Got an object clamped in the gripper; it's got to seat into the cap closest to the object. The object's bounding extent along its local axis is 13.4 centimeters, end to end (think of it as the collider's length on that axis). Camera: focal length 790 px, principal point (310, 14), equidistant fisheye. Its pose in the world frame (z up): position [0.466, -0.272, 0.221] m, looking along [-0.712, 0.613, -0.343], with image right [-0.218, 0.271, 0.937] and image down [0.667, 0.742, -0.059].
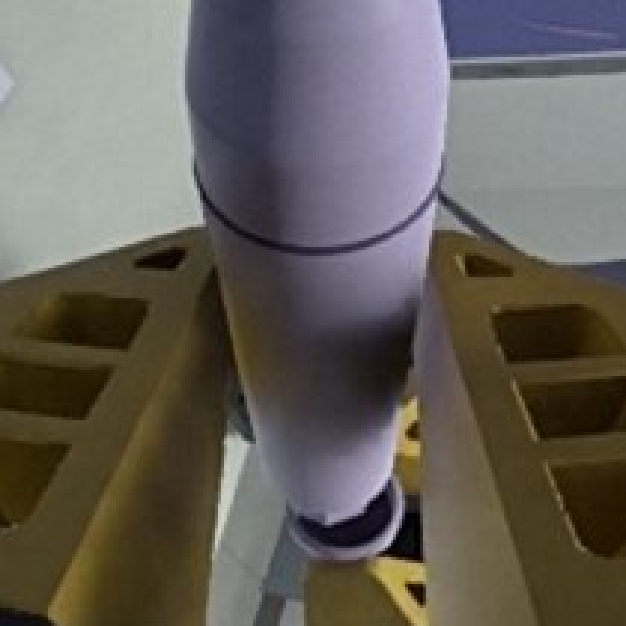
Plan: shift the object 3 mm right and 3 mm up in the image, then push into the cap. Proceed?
Not yet. That move goes the wrong way. Swing the object's rear end 5° down in the image, pivoting on its leading end. Shift the object 3 mm right and 3 mm down in the image. Then slide it straight in.
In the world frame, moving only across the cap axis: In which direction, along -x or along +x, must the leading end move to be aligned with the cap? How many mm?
+x, 2 mm
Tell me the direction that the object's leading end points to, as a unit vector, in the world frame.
[0.08, 0.97, -0.23]
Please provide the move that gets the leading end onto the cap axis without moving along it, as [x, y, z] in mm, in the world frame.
[2.4, 0.9, 3.4]
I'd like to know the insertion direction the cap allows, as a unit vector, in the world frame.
[0.00, 0.97, -0.25]
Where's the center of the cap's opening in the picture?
(344, 501)
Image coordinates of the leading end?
(328, 481)
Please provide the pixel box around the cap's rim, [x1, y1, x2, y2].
[293, 455, 395, 548]
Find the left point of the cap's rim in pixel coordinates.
(293, 501)
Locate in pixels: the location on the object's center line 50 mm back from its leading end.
(324, 359)
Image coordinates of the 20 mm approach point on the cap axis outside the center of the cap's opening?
(345, 476)
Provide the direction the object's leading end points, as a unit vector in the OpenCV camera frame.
[0.03, 0.79, 0.61]
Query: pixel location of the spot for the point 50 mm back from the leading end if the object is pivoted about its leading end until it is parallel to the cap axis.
(323, 389)
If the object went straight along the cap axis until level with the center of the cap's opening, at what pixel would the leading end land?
(328, 485)
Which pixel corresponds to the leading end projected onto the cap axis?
(344, 496)
